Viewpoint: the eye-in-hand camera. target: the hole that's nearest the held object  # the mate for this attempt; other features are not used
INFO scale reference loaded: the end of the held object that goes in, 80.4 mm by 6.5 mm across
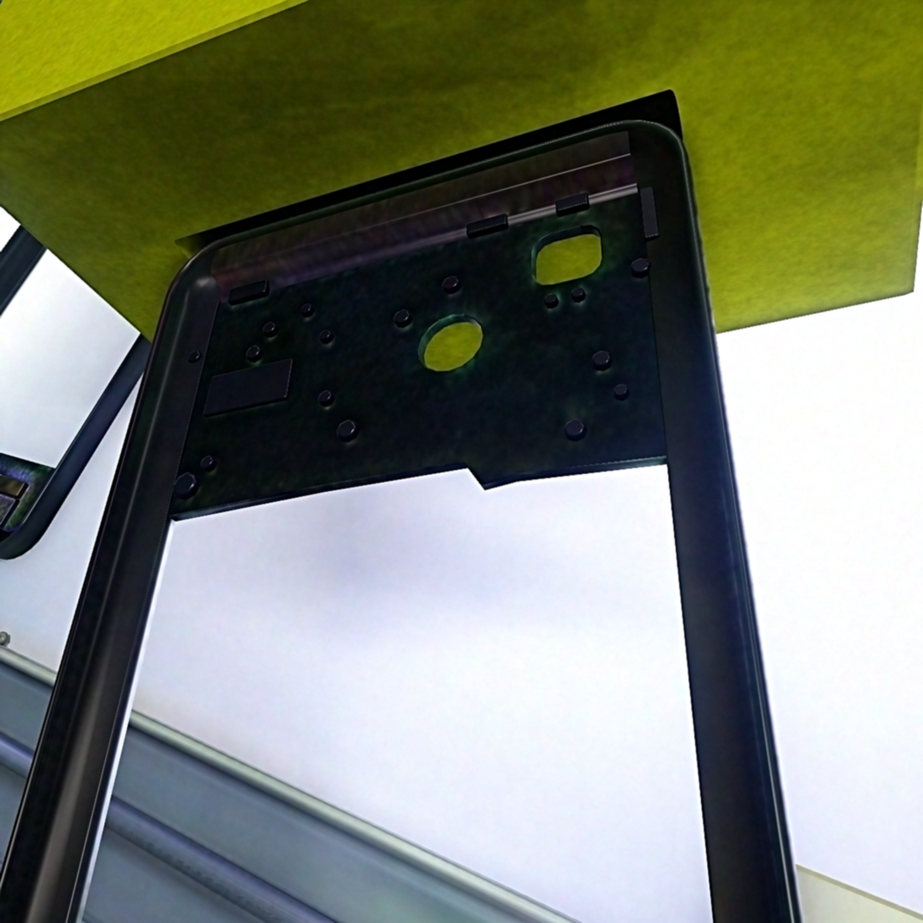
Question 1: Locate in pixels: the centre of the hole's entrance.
[410, 196]
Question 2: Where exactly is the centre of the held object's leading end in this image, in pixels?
[410, 198]
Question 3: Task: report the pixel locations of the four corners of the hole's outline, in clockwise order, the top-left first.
[172, 240], [674, 87], [685, 145], [208, 279]
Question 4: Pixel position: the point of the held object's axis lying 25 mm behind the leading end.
[397, 329]
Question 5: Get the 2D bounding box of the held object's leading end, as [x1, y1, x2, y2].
[200, 110, 651, 269]
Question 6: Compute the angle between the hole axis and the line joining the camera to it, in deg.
42
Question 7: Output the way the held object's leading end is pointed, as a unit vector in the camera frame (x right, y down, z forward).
[0.04, -0.86, 0.51]
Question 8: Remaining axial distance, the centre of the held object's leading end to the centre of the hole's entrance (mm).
6 mm
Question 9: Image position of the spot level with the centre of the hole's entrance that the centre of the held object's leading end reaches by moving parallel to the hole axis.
[412, 171]
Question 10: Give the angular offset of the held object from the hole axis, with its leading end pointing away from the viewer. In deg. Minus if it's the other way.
0
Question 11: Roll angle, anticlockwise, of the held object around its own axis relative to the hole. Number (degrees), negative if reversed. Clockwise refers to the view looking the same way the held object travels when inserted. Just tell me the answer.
0
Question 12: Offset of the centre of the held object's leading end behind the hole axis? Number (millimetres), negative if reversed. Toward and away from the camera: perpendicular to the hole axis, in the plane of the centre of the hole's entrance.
-5
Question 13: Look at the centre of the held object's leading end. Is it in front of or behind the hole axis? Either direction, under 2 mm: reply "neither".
in front
